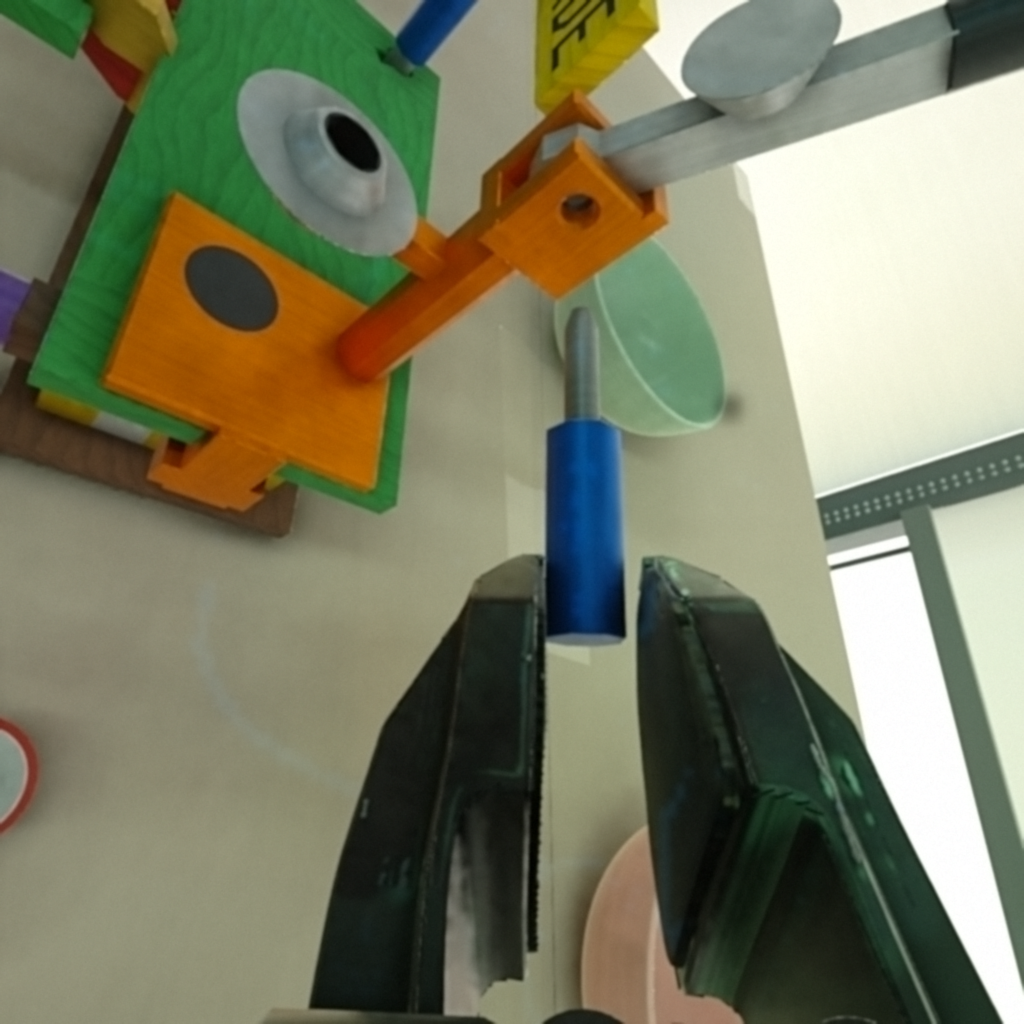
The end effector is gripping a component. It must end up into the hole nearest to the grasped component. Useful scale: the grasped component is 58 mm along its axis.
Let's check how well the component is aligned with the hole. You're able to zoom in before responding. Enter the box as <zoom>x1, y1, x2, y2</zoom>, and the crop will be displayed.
<zoom>390, 120, 760, 490</zoom>
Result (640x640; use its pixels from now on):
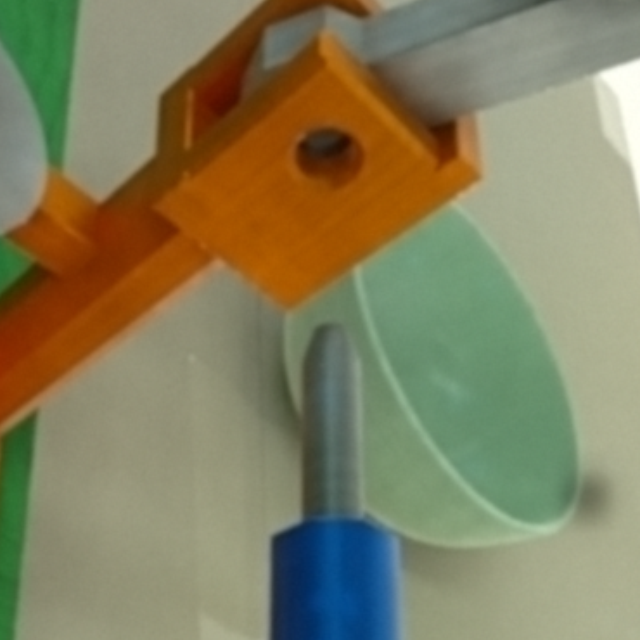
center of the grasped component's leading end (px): (329, 331)
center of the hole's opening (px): (325, 158)
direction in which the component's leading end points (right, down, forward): [0.02, -0.94, 0.33]
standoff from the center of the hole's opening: 0.019 m
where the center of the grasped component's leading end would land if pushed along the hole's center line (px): (327, 198)
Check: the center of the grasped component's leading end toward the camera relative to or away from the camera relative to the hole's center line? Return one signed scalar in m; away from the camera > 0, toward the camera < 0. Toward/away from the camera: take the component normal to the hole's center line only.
0.005
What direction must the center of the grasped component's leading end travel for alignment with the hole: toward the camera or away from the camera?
toward
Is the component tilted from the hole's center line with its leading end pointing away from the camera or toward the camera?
toward
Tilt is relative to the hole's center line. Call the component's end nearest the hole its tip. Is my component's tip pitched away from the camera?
No.
